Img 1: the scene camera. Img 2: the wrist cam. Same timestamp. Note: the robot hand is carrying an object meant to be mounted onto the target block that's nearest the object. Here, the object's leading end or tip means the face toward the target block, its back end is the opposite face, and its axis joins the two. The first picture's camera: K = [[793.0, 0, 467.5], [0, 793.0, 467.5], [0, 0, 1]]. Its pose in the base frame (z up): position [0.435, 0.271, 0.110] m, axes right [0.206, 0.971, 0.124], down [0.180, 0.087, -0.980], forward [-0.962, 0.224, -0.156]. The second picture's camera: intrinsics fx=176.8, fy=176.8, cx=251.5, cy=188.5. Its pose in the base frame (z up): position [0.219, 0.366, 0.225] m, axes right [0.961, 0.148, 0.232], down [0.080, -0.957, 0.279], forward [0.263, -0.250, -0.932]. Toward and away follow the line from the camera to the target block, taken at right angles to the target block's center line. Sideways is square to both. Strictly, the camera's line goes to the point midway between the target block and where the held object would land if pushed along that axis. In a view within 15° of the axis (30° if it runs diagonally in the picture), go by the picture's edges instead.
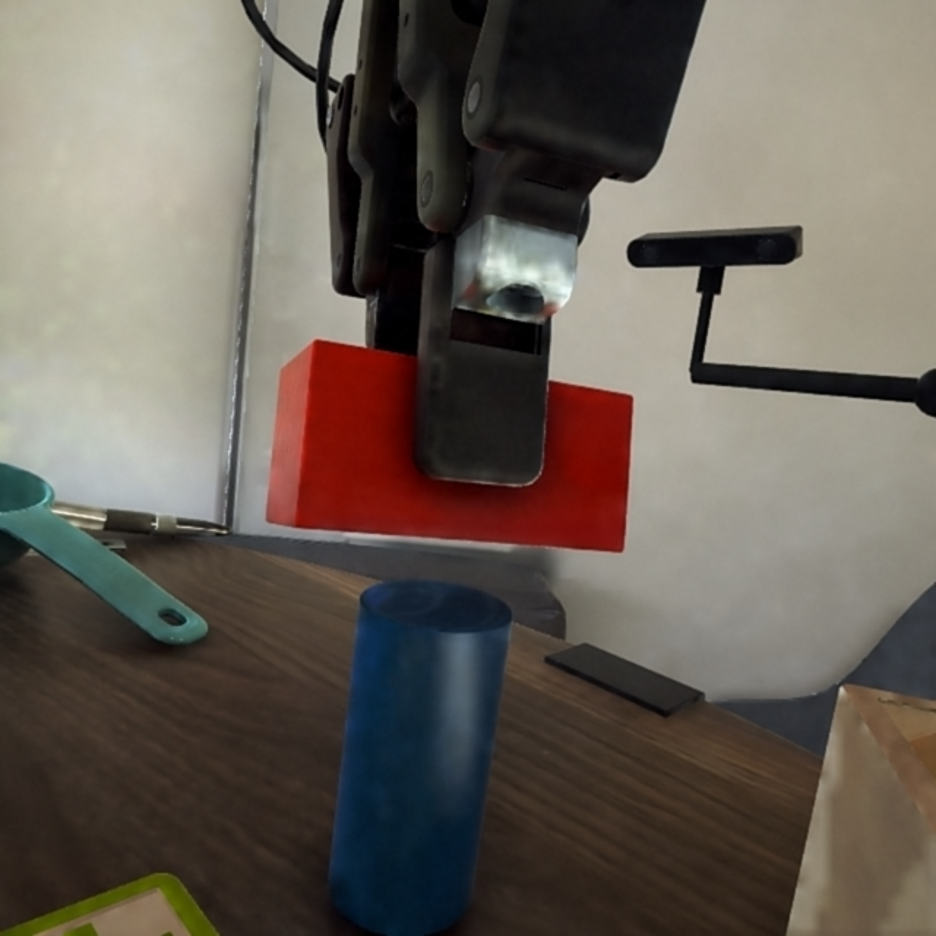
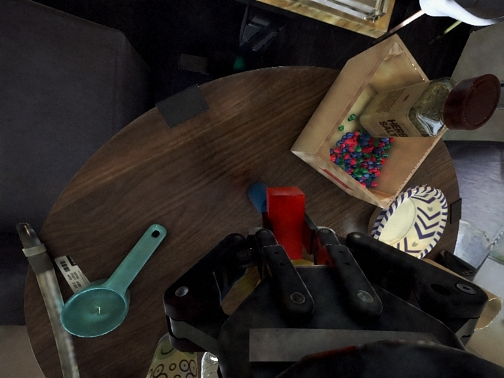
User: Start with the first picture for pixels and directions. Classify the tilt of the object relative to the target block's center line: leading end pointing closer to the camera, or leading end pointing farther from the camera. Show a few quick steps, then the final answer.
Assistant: If it were straight, the object would be seen about 76° from end-on
It's seen about 89° from end-on
Its back end leans 89 - 76 = 13° farther from the camera, so its leading end points closer to the camera
Answer: Closer
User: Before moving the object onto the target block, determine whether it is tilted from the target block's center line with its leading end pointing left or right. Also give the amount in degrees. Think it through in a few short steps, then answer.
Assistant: Leading end at x=442, y=537
10 mm back along its center line: x=447, y=483
If it were straight, that would be at x=449, y=484
The difference has a component of 2.0 px left
At about 5.46 px/mm, that's 2.0 / 5.46 = 0.4 mm
Its back end leans asin(0.4 / 10) = 2° that way, so its leading end points right
Answer: 2 degrees right
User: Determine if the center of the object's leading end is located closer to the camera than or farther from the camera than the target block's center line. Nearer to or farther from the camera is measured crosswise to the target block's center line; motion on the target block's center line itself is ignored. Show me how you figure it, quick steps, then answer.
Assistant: The first picture: leading end at x=442, y=537, target block at x=437, y=603
The second picture: leading end at x=281, y=215, target block at x=273, y=209
Let g be the gap along the axis, d the offset away from the first picture's camera, and s the offset to the right in the first picture
s ≈ -0.4 mm
In the first picture it looks 11.9 mm out along the axis: 0.95 g + 0.32 d = 11.9
In the second picture it looks 10.1 mm out along the axis: 0.51 g - 0.75 d - 0.42 s = 10.1
Solving: g = 13.8 mm, d = -3.8 mm
Answer: Closer
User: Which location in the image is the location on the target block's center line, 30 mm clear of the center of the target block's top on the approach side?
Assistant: x=456, y=448
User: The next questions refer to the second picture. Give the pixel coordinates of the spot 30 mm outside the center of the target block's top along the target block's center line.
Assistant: x=284, y=221
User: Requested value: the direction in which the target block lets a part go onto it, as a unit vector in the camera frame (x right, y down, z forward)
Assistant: [-0.23, -0.28, 0.93]
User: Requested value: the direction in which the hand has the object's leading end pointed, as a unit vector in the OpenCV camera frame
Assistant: [-0.01, -0.24, 0.97]
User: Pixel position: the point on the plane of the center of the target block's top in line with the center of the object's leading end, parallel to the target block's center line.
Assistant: x=276, y=210
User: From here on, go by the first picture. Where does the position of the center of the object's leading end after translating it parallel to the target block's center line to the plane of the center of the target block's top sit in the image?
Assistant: x=433, y=609
